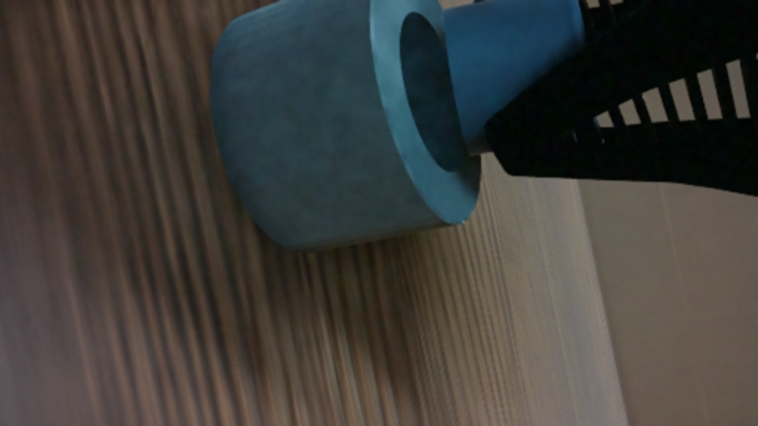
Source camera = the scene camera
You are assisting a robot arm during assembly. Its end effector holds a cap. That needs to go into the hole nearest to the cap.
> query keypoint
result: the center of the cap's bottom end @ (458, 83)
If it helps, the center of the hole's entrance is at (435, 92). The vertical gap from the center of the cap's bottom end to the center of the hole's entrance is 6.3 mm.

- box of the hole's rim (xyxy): [399, 12, 464, 172]
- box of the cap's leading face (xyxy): [443, 9, 472, 155]
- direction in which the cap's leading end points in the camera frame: [-0.96, 0.15, 0.22]
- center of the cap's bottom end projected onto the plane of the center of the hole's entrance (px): (432, 90)
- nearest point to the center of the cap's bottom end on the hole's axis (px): (461, 85)
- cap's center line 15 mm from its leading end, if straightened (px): (525, 64)
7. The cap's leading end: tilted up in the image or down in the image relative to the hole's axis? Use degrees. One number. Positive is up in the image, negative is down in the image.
+4.6
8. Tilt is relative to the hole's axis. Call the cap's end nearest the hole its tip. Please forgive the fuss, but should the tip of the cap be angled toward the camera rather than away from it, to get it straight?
No
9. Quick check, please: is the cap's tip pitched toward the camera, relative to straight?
Yes
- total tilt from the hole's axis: 12.5°
